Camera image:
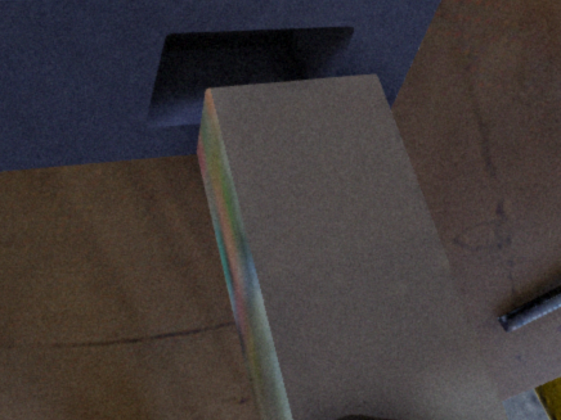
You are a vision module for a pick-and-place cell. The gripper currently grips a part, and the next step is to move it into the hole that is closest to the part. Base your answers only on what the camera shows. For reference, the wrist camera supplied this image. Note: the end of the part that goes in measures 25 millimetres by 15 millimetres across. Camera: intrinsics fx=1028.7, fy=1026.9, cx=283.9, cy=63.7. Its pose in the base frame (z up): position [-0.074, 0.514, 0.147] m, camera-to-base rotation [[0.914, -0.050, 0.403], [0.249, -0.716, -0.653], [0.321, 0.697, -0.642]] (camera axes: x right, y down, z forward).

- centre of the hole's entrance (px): (249,77)
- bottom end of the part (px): (285,112)
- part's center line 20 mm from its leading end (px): (319,231)
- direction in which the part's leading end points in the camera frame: [-0.23, -0.76, 0.61]
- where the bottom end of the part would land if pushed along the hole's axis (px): (270,79)
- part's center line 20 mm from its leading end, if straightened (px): (334,222)

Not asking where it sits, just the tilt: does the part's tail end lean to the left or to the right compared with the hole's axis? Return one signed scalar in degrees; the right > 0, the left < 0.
-6

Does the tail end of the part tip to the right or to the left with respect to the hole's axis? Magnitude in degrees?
left, 6°

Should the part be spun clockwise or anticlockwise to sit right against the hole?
clockwise

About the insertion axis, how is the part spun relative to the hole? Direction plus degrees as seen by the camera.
CCW 7°

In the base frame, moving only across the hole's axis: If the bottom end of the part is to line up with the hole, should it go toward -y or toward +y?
+y

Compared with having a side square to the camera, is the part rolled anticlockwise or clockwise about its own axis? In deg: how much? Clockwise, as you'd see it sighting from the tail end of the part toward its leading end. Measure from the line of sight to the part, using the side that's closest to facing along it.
clockwise, 18°

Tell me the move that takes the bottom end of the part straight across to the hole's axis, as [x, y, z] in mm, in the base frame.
[-3.4, 0.7, 0.0]

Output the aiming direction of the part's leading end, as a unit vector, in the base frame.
[0.08, 0.09, -0.99]

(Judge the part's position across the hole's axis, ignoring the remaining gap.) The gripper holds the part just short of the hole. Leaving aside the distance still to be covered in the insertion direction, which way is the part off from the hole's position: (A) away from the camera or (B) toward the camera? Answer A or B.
A

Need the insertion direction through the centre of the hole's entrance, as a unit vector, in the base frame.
[0.00, 0.00, -1.00]

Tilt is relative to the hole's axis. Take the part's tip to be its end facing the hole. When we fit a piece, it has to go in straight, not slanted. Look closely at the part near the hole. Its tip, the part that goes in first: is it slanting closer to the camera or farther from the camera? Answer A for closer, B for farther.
A

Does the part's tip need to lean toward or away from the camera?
It needs to lean away from the camera.
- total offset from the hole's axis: 4 mm
